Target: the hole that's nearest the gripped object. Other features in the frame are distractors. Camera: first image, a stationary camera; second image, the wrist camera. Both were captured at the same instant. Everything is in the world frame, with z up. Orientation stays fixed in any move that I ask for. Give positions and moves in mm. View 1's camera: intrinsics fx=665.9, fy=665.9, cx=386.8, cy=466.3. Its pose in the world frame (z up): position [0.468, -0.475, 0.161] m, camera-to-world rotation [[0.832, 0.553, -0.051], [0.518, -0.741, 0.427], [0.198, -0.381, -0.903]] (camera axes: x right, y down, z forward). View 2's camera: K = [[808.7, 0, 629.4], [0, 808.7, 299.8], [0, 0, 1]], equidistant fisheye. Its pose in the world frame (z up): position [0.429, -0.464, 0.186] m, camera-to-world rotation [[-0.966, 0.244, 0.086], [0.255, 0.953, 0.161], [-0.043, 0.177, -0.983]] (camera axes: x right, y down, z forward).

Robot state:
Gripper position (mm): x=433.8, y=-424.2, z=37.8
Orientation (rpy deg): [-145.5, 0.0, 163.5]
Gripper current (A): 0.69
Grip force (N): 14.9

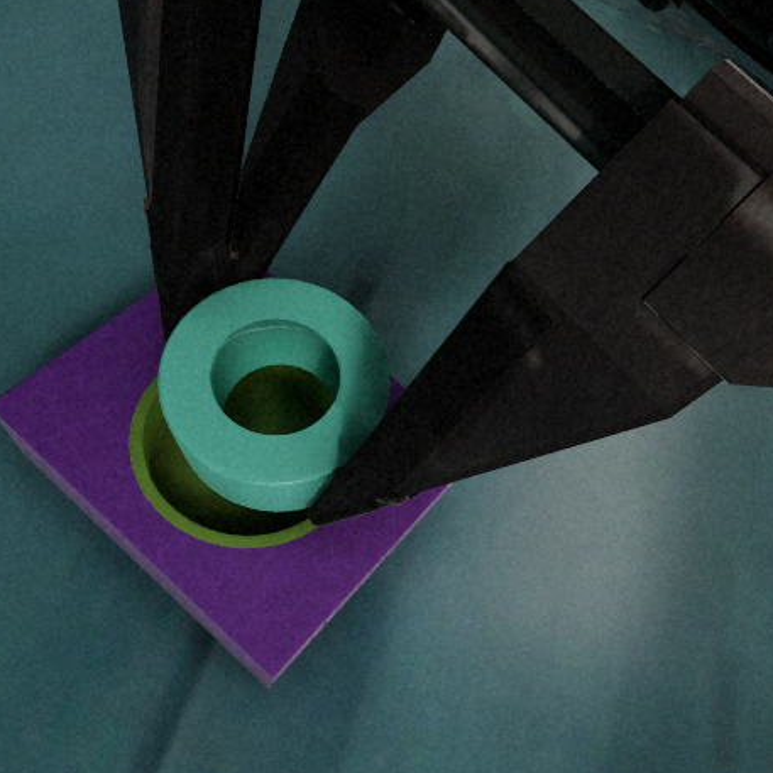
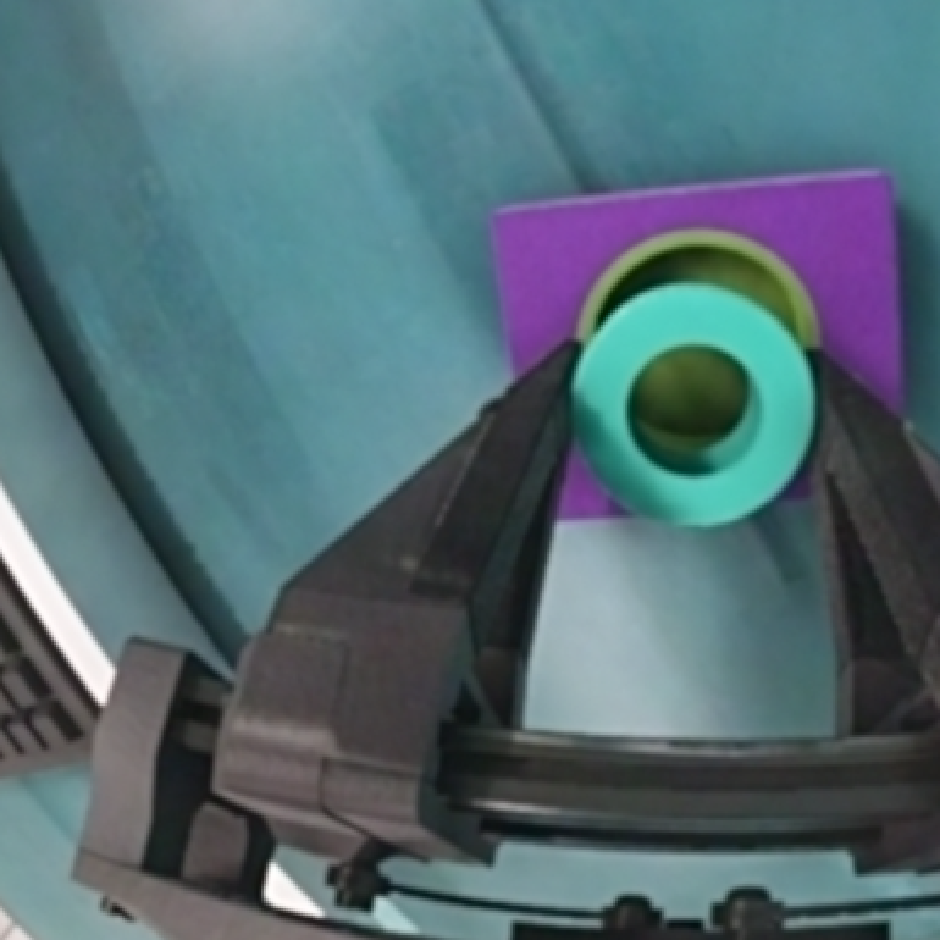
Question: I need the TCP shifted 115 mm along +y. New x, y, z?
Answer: x=433.8, y=-309.2, z=37.8
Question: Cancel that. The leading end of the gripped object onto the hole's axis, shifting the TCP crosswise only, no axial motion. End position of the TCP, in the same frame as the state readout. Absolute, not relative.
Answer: x=430.3, y=-430.1, z=37.8
